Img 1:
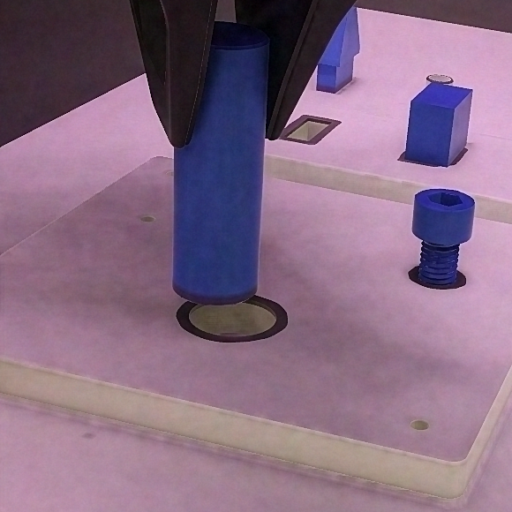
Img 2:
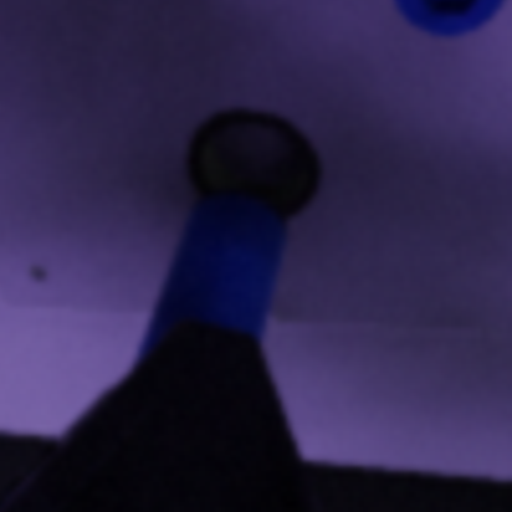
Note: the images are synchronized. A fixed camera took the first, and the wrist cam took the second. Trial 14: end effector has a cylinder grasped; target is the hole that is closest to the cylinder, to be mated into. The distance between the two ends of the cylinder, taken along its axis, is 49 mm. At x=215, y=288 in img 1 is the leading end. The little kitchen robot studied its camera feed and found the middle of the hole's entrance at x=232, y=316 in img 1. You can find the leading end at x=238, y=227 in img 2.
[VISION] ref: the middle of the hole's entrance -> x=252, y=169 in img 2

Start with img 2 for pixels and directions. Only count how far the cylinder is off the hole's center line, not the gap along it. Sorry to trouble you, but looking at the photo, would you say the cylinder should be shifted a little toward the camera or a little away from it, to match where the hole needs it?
toward
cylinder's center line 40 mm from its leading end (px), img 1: x=221, y=86
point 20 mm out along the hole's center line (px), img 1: x=235, y=223
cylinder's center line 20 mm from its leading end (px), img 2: x=211, y=311
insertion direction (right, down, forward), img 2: [0.27, -0.61, 0.74]
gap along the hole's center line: 8.4 mm
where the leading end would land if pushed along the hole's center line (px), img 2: x=248, y=197
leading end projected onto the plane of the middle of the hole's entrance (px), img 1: x=214, y=326
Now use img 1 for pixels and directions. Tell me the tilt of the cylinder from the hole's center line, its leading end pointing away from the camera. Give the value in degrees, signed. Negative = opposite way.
+1
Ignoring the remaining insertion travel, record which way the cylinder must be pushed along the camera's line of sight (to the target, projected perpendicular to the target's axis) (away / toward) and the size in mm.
Away, 4.6 mm
